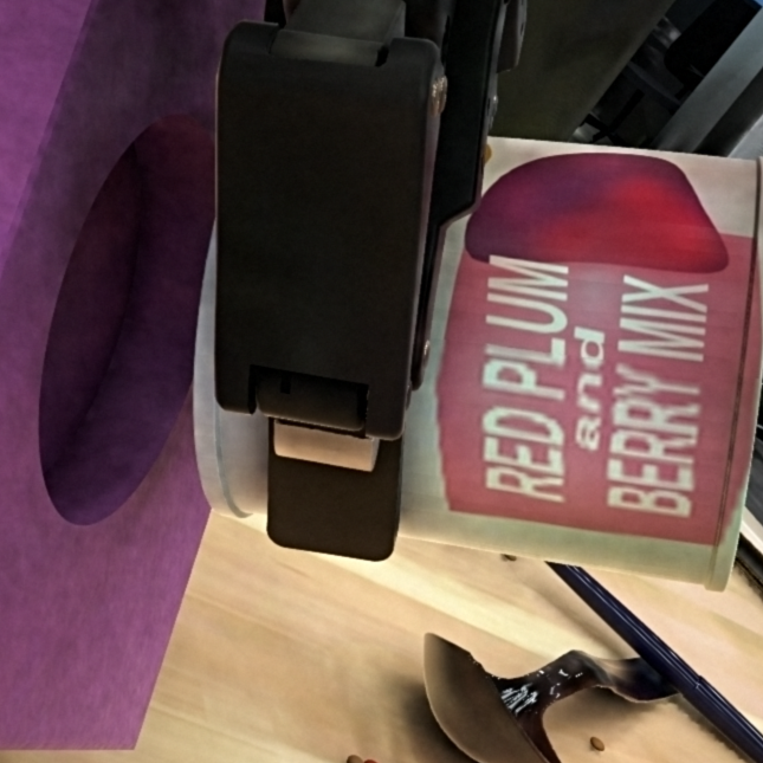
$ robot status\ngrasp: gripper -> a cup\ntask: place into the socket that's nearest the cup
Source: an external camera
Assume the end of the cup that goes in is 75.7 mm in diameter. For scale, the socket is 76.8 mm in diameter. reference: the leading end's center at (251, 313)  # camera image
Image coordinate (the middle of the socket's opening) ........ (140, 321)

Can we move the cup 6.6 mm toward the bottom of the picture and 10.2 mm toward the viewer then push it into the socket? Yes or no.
No. Tilt the cup's tail end 8° toward the bottom of the picture and 3° toward the viewer, pivoting on its leading end. Then make that move, and guide it straight in.
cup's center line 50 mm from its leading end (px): (517, 345)
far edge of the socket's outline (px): (205, 336)
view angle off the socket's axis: 69°
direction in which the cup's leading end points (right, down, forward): [-0.98, -0.12, 0.15]
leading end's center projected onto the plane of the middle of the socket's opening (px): (168, 291)
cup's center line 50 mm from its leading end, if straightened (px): (509, 380)
